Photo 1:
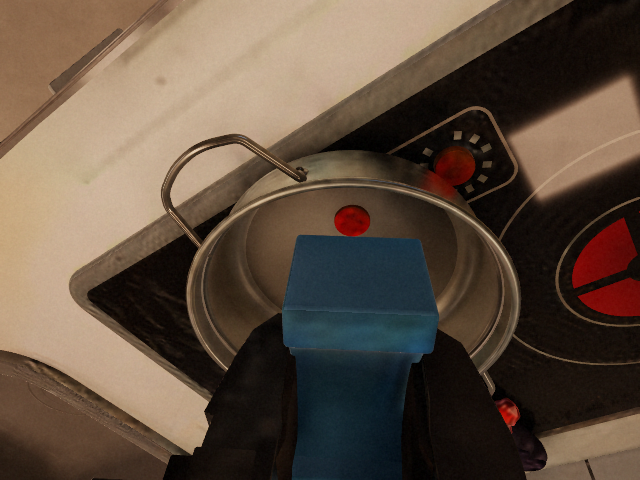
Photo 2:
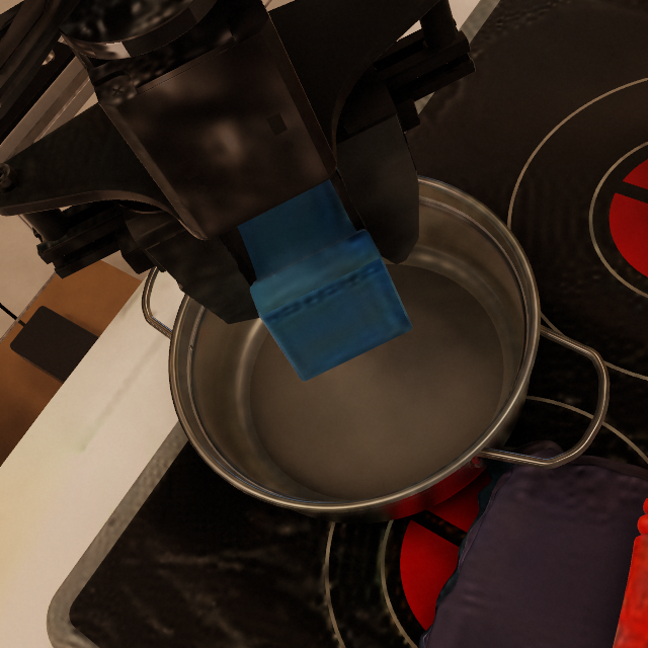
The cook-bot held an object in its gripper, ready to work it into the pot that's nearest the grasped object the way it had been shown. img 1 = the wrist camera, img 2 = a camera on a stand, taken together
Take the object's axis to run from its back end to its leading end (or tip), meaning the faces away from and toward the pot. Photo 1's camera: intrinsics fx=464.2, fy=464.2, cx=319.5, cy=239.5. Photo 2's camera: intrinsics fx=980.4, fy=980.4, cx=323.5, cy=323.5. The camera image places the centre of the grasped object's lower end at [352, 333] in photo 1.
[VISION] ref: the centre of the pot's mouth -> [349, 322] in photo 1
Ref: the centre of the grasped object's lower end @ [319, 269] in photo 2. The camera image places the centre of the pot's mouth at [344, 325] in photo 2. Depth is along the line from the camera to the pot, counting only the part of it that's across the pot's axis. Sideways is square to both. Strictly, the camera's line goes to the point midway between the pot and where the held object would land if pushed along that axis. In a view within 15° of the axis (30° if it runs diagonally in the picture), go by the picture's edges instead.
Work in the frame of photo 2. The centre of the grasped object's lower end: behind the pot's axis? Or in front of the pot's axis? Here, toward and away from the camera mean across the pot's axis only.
Behind
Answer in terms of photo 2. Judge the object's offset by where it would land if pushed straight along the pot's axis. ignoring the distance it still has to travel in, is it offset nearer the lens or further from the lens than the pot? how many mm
further from the lens, 10 mm
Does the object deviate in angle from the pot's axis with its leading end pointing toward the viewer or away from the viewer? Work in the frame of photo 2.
Toward
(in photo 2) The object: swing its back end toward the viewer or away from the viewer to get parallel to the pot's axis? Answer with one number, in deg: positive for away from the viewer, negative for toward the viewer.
-6
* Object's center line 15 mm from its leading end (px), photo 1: [352, 376]
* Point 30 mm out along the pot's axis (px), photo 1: [347, 411]
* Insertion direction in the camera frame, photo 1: [0.06, -0.61, 0.79]
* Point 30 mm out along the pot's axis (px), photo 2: [310, 265]
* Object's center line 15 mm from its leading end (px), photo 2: [299, 232]
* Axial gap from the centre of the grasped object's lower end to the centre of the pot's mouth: 13 mm
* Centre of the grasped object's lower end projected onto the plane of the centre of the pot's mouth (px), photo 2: [334, 295]
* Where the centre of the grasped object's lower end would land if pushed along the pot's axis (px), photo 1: [353, 299]
